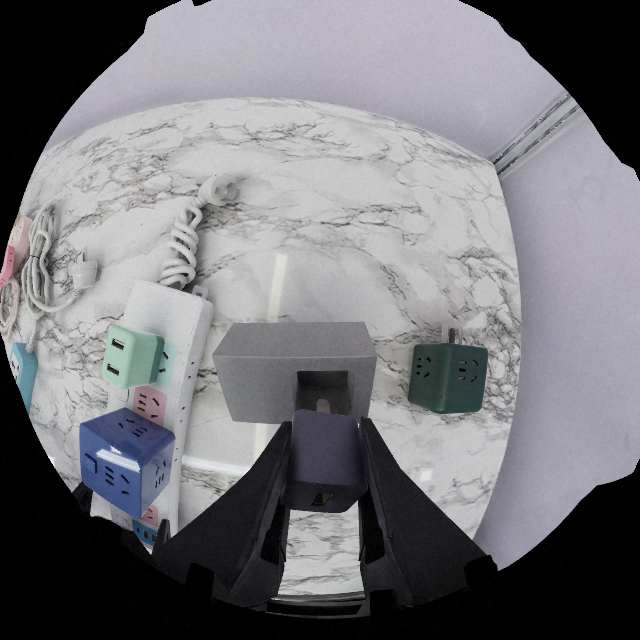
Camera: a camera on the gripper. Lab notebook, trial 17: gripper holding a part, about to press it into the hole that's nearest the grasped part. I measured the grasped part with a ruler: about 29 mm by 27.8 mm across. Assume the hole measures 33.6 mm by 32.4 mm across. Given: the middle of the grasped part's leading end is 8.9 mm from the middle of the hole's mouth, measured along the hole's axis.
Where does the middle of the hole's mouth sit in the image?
(323, 395)
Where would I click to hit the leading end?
(319, 408)
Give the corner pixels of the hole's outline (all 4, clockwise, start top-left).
(289, 371), (356, 370), (351, 416), (294, 416)
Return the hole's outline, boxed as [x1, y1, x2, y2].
[289, 370, 356, 416]
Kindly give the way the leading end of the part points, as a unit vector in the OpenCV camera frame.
[-0.01, -0.42, 0.91]
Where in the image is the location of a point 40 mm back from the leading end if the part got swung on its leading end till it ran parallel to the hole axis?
(320, 480)
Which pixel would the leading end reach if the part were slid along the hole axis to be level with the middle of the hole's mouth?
(319, 396)
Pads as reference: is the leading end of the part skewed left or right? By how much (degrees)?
left, 1°
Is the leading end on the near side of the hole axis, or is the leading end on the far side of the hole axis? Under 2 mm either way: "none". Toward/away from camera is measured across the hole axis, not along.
none
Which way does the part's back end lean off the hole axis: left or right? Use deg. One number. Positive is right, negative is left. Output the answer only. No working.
0
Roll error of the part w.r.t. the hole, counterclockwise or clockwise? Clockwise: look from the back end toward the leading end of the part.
clockwise
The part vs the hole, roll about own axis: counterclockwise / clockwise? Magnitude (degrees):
clockwise, 15°
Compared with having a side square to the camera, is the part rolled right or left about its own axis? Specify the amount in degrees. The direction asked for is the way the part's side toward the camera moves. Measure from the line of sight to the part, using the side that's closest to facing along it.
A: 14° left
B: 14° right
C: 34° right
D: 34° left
B
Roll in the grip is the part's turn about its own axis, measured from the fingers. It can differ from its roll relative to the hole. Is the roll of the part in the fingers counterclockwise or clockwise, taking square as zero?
clockwise
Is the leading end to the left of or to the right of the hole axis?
left
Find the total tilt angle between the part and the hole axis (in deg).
1°
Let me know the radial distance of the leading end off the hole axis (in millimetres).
1.9 mm
